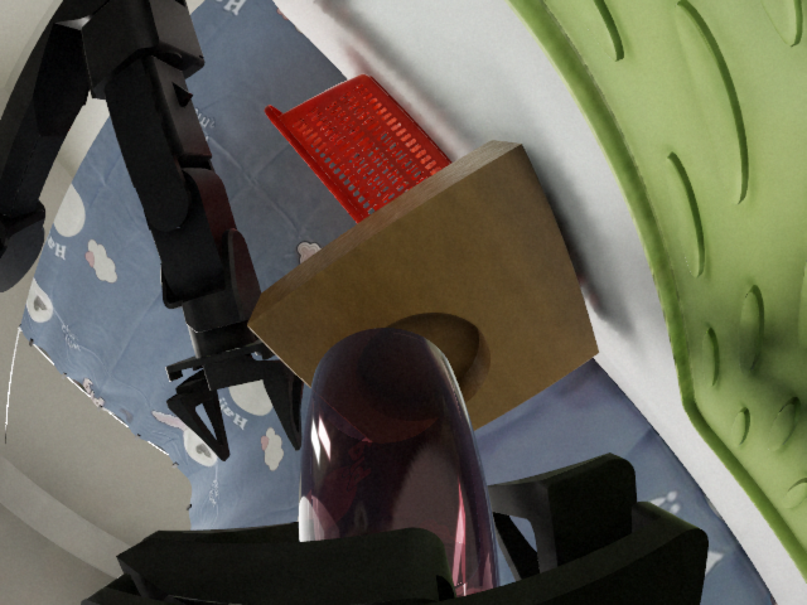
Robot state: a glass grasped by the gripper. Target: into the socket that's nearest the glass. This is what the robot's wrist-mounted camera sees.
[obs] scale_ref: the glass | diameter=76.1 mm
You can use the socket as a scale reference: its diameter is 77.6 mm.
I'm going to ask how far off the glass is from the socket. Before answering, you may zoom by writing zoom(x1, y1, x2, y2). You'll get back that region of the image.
zoom(180, 215, 570, 605)
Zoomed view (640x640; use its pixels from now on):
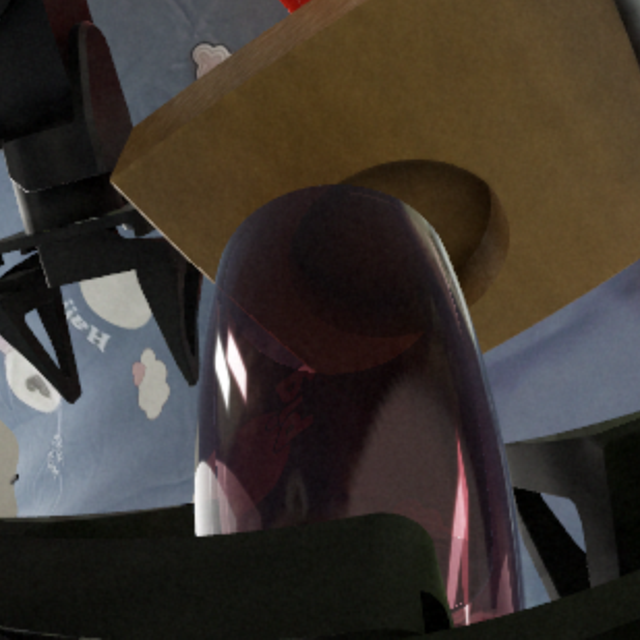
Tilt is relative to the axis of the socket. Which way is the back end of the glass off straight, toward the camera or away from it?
Toward the camera, by 9°.
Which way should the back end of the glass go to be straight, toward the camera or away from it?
Away from the camera, by 9°.
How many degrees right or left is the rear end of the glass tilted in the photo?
2° left.
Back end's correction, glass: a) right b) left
a
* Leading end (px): [334, 292]
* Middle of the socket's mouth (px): [402, 258]
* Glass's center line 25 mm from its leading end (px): [338, 339]
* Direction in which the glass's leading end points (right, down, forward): [-0.09, -0.32, 0.94]
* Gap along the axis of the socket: 12 mm
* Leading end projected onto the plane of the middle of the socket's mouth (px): [331, 269]
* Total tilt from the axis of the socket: 9°
